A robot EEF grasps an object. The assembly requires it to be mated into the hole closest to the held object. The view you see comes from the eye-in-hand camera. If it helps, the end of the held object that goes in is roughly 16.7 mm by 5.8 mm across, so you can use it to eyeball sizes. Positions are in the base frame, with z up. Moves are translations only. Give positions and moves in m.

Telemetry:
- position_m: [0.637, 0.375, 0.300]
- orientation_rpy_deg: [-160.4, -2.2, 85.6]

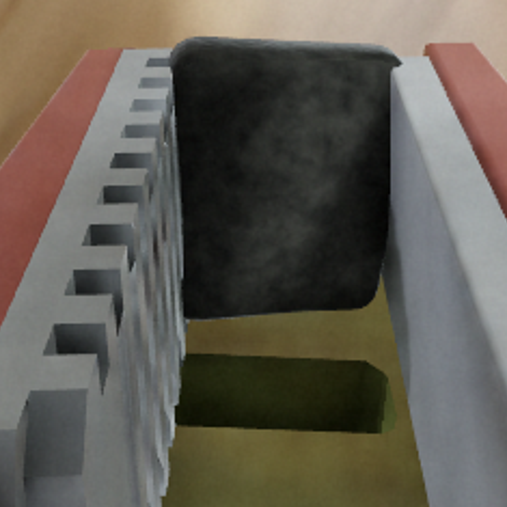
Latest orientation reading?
[-160.4, -2.2, 85.6]
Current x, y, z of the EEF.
[0.637, 0.375, 0.300]
